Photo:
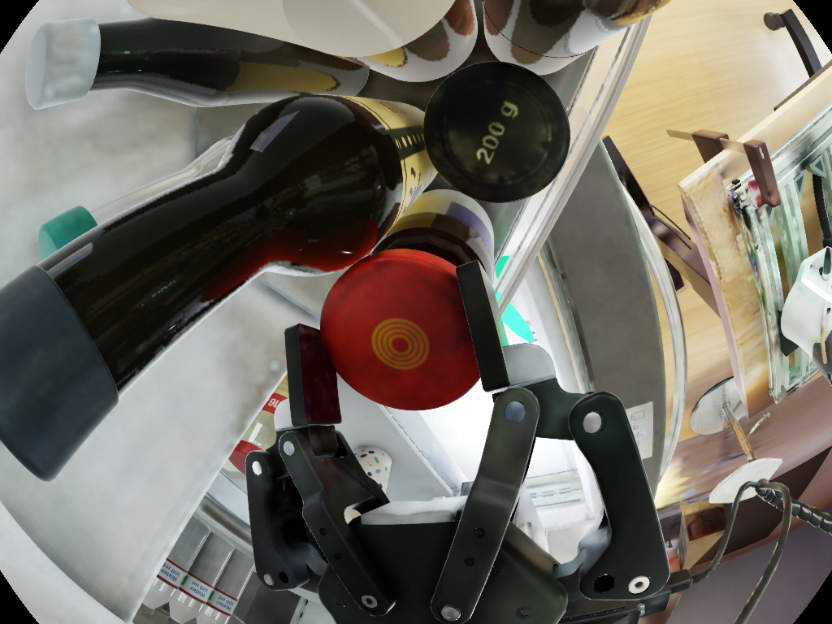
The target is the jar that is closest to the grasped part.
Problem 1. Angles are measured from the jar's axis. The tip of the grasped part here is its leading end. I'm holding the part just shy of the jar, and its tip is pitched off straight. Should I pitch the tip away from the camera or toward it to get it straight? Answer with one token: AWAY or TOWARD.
TOWARD

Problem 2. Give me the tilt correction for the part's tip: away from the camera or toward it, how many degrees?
Toward the camera, 7°

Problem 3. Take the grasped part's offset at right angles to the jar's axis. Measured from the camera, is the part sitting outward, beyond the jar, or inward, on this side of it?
Inward

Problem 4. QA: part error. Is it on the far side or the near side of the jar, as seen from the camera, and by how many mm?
Near side, 5.6 mm

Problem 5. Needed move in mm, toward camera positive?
-5.6 mm
